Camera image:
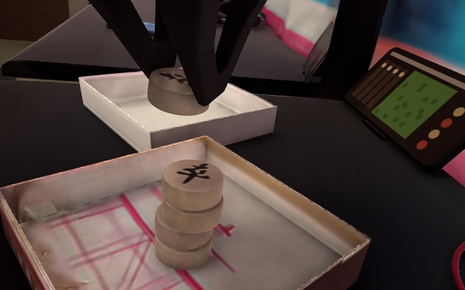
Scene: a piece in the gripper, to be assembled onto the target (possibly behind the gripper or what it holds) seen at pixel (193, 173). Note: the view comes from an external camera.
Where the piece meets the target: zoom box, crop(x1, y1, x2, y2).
crop(90, 60, 260, 230)
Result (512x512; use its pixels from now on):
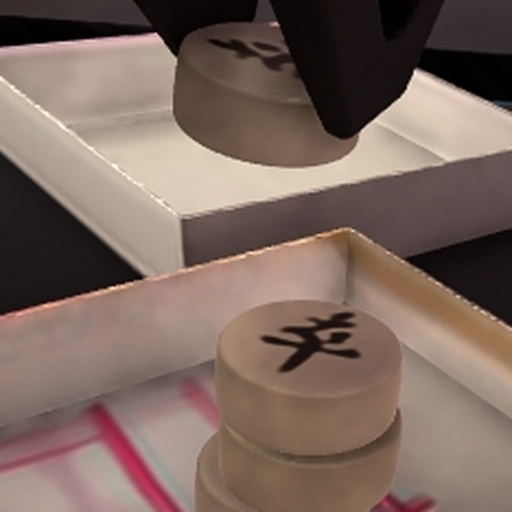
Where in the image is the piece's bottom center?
(266, 126)
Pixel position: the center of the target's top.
(311, 341)
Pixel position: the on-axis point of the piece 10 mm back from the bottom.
(276, 60)
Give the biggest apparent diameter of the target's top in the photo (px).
186
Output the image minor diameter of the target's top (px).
94
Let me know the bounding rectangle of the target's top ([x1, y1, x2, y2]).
[217, 297, 403, 392]
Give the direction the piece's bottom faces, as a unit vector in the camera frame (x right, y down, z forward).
[-0.21, 0.84, 0.49]
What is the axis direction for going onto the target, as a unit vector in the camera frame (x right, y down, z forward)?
[-0.11, 0.89, 0.44]
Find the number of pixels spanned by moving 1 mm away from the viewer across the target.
3.6
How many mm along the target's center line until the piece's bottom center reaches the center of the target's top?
26.5 mm
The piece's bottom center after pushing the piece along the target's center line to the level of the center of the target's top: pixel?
(257, 290)
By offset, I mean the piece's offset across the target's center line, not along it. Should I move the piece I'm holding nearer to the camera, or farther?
I should move it nearer.
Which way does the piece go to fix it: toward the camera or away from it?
Toward the camera, 14.3 mm.
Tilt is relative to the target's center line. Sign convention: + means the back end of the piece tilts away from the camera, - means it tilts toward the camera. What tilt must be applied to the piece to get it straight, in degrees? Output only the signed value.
+4.5
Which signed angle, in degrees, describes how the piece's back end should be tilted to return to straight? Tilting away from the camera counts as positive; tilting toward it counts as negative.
+4.5°
